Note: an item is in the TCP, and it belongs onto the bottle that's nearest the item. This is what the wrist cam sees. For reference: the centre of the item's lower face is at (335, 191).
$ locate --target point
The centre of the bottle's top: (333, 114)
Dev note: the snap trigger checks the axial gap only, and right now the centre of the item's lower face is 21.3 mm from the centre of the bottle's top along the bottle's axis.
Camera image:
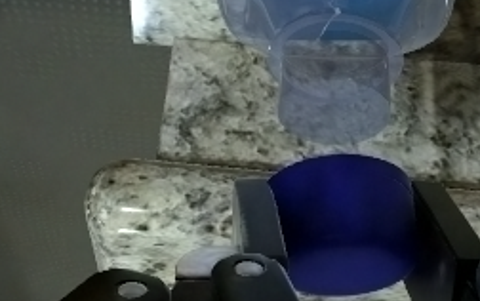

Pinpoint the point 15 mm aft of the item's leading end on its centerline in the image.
(341, 257)
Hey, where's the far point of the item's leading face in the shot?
(334, 225)
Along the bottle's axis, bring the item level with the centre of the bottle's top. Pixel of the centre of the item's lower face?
(336, 108)
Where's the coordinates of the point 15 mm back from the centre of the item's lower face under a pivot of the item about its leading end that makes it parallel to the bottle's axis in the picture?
(334, 257)
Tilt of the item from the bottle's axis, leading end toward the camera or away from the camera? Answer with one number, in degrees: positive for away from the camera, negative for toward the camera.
1
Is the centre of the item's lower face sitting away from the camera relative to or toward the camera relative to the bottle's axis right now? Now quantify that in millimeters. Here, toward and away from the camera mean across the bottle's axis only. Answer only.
toward, 2 mm
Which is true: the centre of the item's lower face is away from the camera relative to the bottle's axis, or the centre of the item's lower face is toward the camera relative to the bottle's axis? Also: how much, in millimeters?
toward, 2 mm
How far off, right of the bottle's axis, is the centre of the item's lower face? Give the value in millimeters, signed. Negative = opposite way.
1
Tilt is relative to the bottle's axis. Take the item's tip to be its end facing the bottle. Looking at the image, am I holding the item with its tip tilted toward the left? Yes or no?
Yes
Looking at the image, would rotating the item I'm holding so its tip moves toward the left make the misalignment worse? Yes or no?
Yes
